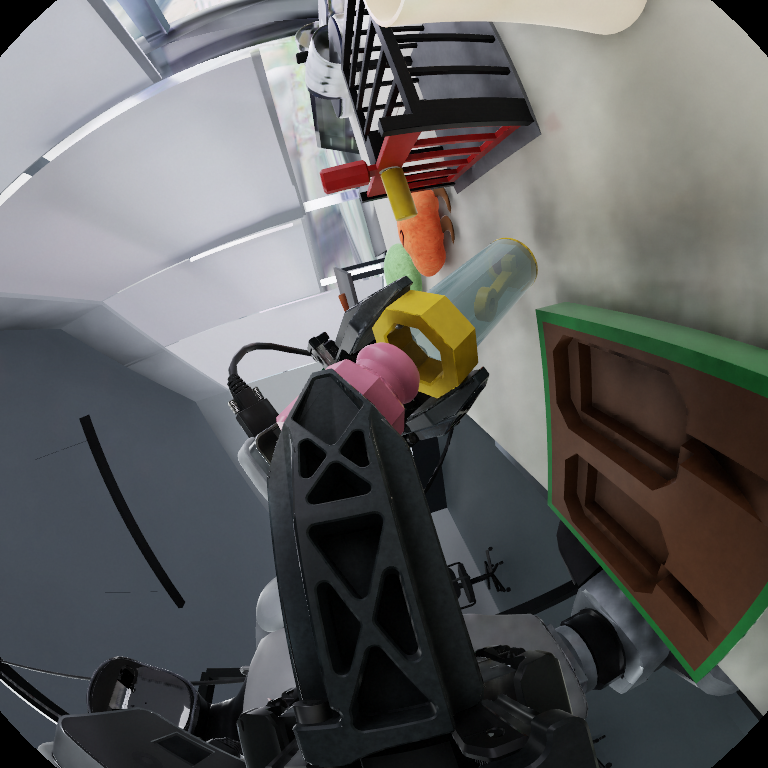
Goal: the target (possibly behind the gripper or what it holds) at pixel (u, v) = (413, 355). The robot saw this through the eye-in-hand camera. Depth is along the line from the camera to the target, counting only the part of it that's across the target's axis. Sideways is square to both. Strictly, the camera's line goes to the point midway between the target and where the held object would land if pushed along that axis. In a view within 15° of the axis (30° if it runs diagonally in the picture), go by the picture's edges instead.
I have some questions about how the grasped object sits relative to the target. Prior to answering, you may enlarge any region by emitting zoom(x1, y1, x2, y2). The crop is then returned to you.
zoom(350, 250, 510, 410)
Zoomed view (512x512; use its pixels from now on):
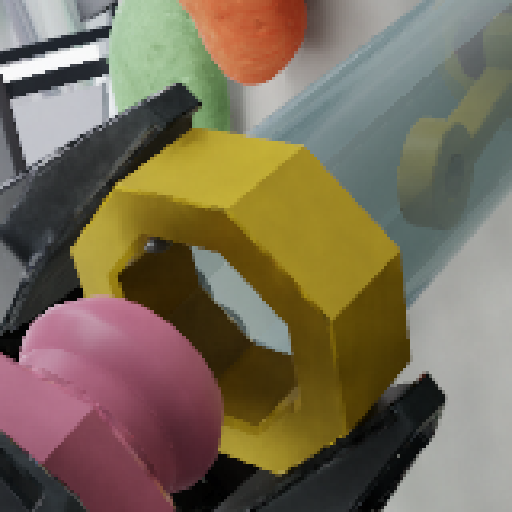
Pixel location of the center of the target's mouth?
(201, 338)
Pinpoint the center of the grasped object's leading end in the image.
(144, 371)
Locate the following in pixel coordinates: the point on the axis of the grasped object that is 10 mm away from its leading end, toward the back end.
(83, 438)
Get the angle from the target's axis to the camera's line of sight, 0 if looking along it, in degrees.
55°
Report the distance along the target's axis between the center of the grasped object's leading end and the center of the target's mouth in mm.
12 mm
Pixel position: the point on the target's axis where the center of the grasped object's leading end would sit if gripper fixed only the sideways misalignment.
(133, 401)
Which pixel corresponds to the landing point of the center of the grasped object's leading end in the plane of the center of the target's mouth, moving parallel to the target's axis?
(214, 307)
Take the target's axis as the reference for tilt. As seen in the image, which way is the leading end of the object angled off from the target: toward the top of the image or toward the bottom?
top
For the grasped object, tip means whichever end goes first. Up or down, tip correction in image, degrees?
Down 5°
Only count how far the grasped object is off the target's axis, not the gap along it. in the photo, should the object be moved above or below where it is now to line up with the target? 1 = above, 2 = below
2
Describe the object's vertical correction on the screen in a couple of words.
Move it down
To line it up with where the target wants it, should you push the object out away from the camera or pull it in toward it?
Push out
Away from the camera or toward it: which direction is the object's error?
Toward the camera.
